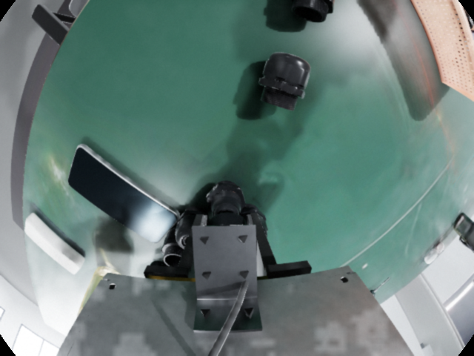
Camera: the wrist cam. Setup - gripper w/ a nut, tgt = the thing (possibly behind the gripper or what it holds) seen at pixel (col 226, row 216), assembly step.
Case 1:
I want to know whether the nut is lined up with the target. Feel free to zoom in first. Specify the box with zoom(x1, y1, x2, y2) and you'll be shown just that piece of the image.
zoom(180, 160, 280, 260)
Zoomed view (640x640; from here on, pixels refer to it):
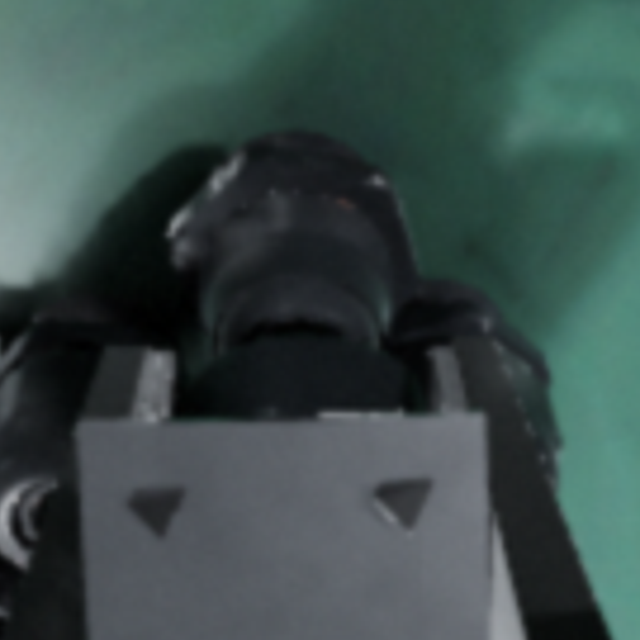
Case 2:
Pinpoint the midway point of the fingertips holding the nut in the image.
(302, 429)
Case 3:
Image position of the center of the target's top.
(299, 362)
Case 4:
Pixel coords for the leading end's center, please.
(301, 419)
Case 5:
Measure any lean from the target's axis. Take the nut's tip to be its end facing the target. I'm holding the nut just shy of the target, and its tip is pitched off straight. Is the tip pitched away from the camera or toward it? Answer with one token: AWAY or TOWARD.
TOWARD
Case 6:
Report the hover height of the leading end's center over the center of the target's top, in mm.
7.3 mm
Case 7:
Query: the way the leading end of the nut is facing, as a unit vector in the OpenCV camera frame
[-0.07, -0.57, 0.82]
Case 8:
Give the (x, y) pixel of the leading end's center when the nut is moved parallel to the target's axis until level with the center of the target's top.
(299, 388)
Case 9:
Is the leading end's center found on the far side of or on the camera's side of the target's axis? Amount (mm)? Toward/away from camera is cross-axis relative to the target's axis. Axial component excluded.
Far side, 5.4 mm
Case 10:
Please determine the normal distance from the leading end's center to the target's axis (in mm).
5.4 mm
